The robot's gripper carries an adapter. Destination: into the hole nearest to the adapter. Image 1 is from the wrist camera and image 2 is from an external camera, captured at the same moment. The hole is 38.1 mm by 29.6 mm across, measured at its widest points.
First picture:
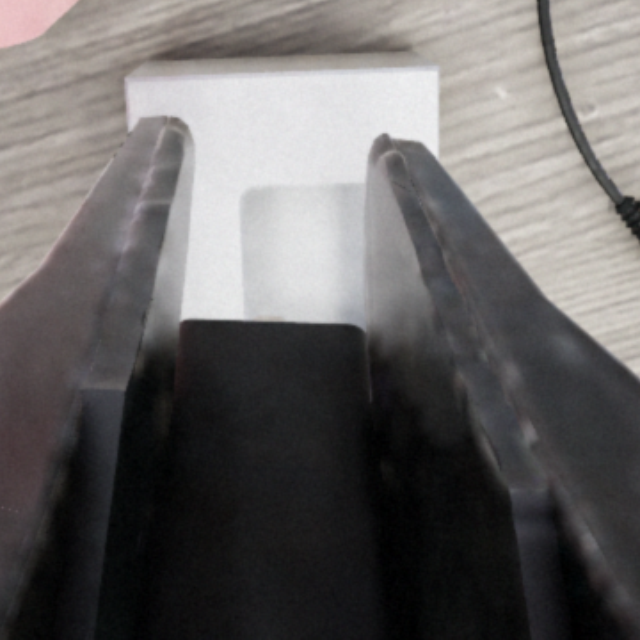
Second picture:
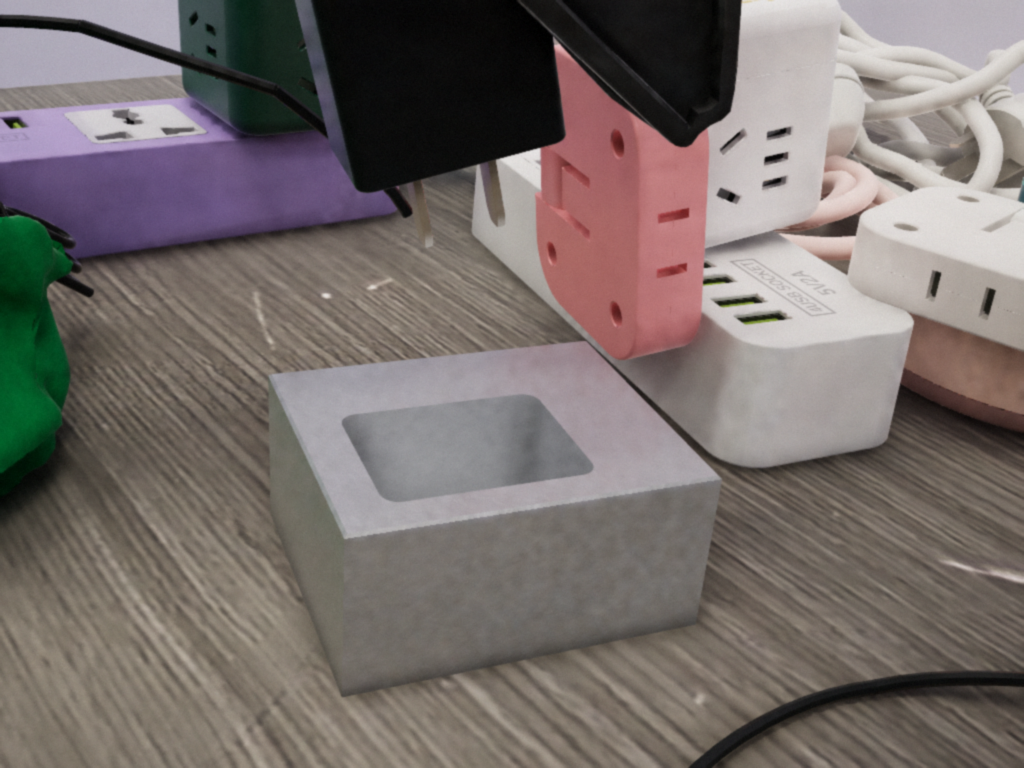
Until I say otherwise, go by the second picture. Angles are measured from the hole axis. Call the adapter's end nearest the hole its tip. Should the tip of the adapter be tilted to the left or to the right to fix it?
The tip should be tilted to the left.
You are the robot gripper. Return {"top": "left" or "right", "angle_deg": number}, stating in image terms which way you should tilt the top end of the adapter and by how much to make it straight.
{"top": "right", "angle_deg": 13}
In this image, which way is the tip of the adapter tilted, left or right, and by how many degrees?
Right, 13 degrees
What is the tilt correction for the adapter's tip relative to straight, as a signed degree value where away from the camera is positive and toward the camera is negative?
-4°
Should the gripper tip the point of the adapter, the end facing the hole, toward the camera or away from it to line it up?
Toward the camera
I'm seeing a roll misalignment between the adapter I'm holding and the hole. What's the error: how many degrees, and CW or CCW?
4° CW
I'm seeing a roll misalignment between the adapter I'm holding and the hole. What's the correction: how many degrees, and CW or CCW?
4° CCW
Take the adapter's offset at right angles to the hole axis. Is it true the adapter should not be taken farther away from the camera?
Yes
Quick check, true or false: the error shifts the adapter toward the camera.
False
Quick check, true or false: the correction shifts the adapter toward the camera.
True
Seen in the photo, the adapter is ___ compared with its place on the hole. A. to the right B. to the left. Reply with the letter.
B
